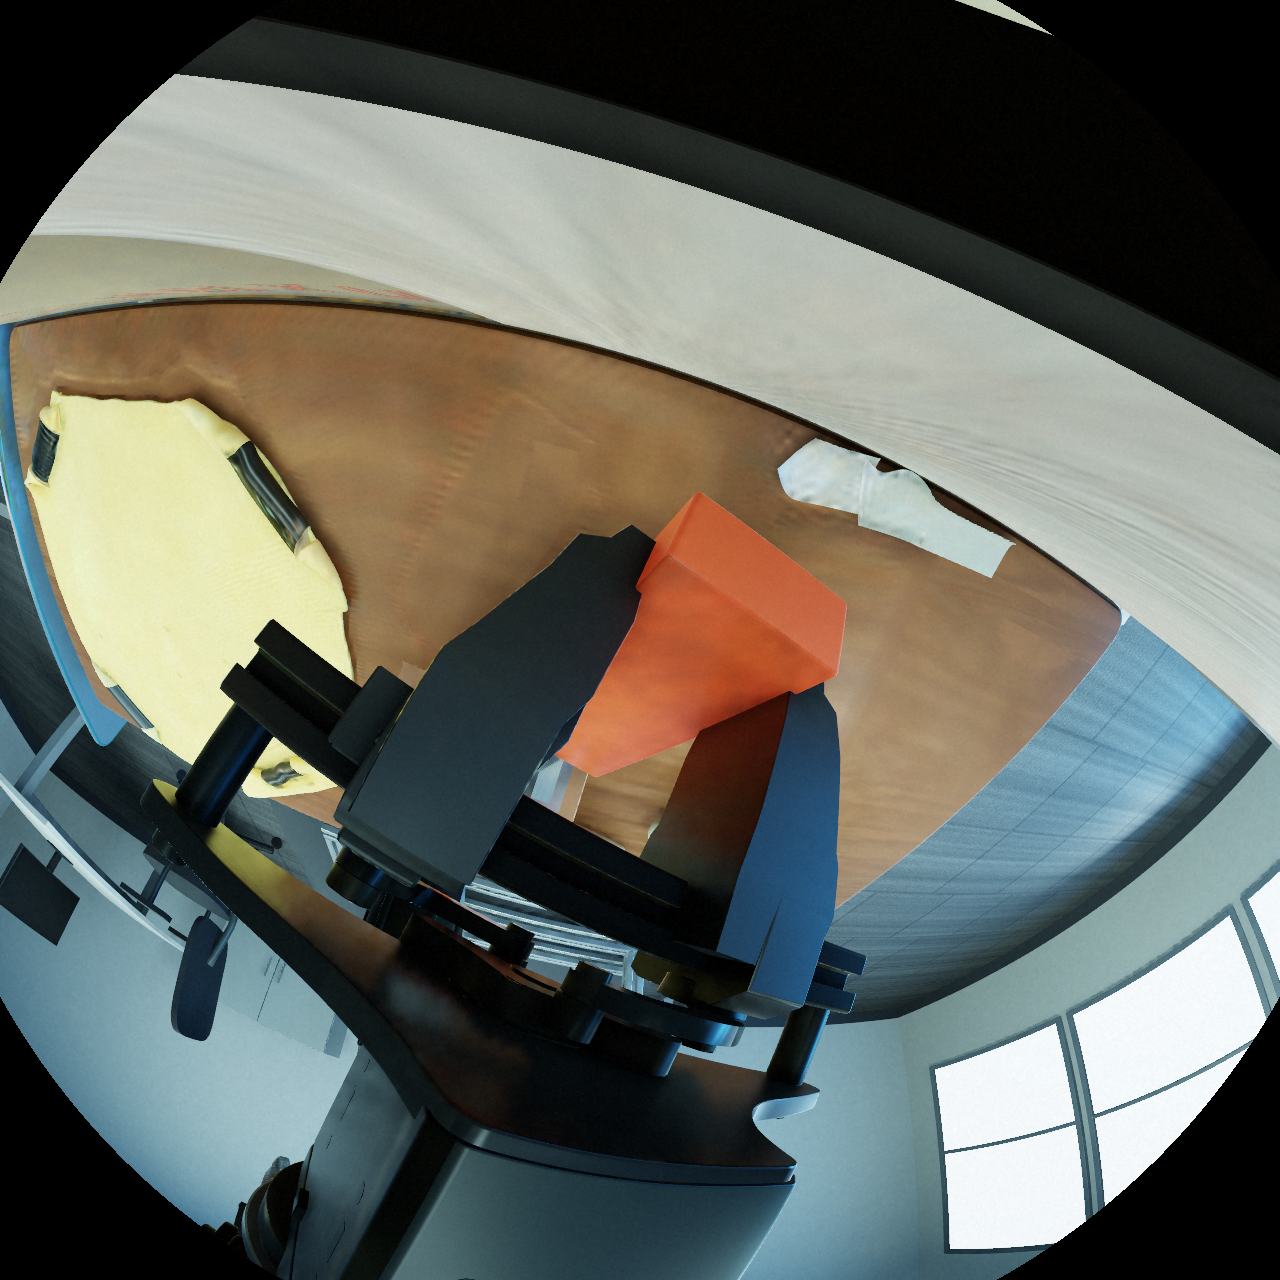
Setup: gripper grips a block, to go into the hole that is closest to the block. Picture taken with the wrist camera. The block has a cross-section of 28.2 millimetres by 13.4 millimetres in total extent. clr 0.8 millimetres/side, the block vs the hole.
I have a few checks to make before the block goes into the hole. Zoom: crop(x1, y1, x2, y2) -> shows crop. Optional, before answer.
crop(300, 500, 790, 990)
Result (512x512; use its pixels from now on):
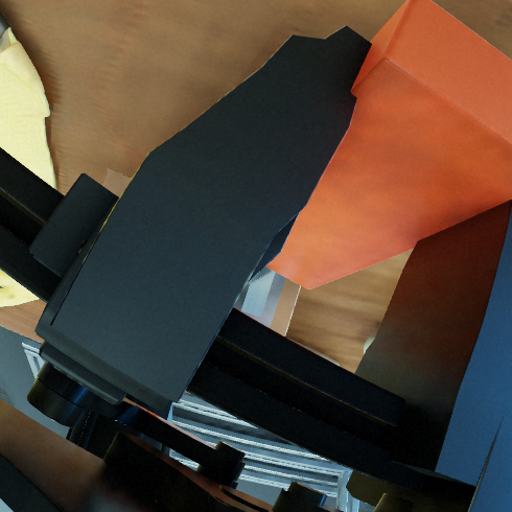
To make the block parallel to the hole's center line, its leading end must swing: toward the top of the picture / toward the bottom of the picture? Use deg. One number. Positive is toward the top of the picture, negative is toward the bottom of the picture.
2
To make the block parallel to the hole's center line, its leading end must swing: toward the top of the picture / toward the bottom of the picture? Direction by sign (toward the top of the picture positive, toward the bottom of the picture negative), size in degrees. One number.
2
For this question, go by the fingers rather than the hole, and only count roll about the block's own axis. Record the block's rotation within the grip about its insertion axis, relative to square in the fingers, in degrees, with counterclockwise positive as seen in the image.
+2°
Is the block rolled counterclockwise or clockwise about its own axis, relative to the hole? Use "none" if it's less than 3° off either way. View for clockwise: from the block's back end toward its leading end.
Clockwise
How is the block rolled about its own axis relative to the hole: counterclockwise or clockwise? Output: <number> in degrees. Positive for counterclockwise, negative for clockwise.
-7
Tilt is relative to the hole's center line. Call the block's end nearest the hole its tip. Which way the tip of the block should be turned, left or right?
It should be turned to the right.
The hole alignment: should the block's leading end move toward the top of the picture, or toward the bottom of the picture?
Down
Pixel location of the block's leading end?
(273, 243)
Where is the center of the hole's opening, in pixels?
(218, 273)
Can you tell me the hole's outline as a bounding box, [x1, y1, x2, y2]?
[158, 227, 276, 317]
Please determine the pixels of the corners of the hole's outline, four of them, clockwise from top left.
(178, 227), (276, 268), (260, 317), (158, 277)
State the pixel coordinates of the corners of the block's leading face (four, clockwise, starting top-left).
(238, 195), (328, 247), (309, 291), (214, 238)
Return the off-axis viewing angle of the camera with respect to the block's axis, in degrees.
22°
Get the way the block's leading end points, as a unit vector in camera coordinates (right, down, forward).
[-0.44, 0.38, 0.81]
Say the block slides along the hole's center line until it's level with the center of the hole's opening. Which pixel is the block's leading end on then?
(263, 251)
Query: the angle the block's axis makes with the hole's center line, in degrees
4°
